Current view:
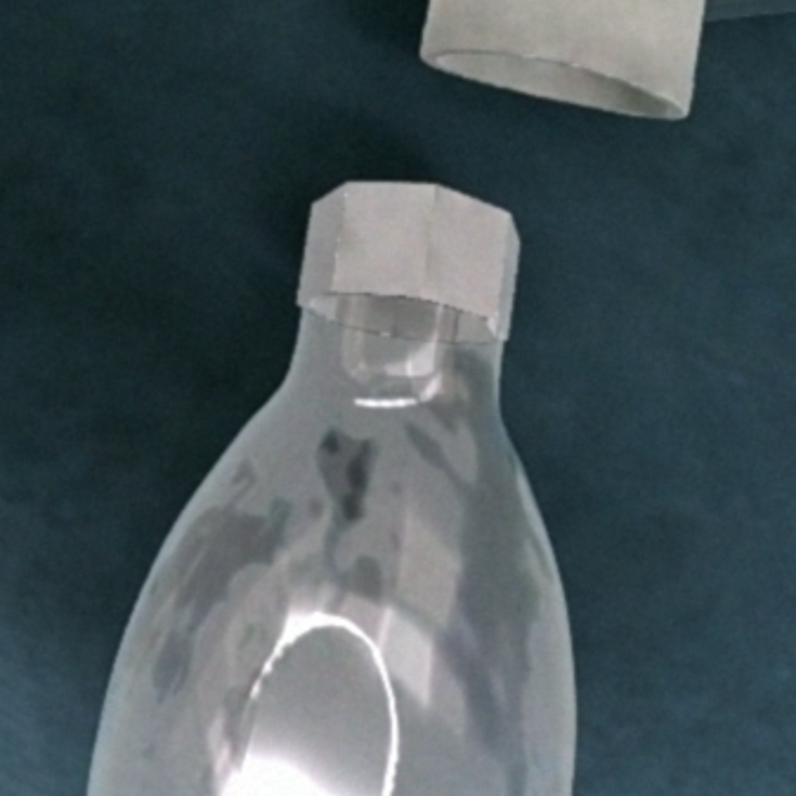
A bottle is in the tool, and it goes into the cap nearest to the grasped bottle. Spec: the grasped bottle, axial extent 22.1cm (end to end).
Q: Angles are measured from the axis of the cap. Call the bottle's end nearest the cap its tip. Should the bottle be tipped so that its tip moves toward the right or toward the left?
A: Its tip should move toward the right.
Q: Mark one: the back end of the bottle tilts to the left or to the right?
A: right
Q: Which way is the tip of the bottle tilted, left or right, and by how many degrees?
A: Left, 2 degrees
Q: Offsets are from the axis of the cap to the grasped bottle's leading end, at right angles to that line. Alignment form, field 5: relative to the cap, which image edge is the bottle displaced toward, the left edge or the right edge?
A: Left edge
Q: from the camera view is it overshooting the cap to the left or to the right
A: to the left
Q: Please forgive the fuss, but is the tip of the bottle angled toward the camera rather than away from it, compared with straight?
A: No
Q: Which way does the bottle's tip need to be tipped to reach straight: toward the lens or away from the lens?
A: Toward the lens, by 23°.
